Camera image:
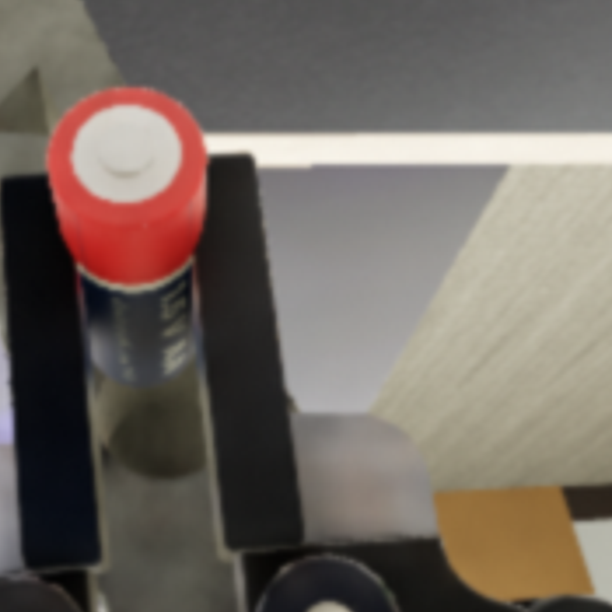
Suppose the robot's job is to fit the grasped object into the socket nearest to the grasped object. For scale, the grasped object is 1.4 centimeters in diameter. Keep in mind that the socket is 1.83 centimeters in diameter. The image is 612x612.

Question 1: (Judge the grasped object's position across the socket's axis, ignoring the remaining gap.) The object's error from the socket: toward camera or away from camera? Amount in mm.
Away from camera, 5.3 mm.
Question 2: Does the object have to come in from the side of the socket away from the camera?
Yes
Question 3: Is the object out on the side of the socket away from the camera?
Yes
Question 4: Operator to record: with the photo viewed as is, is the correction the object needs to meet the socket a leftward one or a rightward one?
Rightward
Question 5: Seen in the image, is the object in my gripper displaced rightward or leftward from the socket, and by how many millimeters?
Leftward, 2.0 mm
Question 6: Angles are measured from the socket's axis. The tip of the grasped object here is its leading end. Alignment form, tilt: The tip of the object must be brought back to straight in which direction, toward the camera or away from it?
The tip must be brought back 6° toward the camera.
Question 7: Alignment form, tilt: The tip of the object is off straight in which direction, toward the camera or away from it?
The tip is off straight by 6° away from the camera.
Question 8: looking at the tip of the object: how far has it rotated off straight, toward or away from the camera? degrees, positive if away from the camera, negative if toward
+6°
